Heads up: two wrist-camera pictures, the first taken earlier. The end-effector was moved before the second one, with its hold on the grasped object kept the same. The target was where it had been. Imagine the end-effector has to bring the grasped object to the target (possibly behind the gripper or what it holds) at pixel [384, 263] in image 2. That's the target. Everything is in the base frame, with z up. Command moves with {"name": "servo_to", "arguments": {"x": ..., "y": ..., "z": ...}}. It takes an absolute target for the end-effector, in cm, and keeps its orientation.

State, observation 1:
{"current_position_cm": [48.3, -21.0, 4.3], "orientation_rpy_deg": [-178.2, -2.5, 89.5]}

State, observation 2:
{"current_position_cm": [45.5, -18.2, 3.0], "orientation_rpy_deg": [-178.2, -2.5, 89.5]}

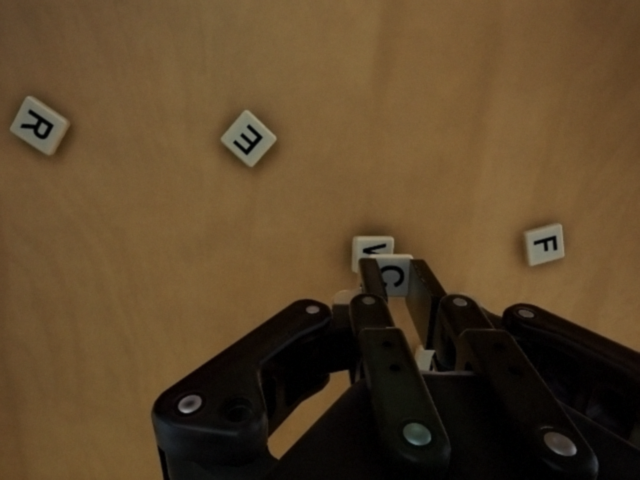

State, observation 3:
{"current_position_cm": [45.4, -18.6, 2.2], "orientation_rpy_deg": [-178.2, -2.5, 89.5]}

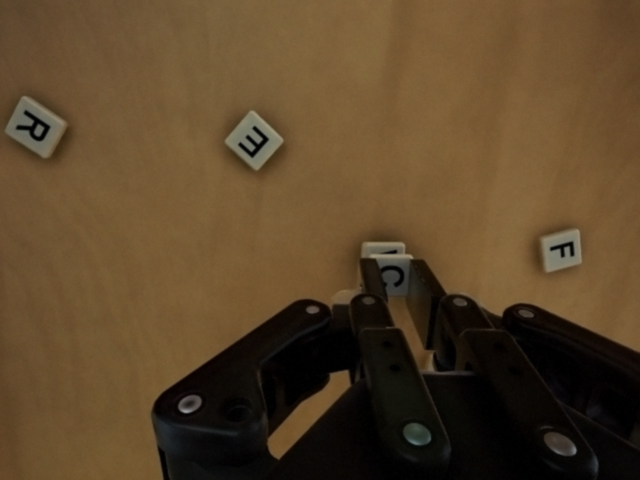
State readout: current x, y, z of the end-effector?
[45.4, -18.6, 2.2]

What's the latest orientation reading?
[-178.2, -2.5, 89.5]

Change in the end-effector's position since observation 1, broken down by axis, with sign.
[-2.9, 2.4, -2.1]

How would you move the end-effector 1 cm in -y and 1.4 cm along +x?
{"name": "servo_to", "arguments": {"x": 46.8, "y": -19.6, "z": 2.2}}
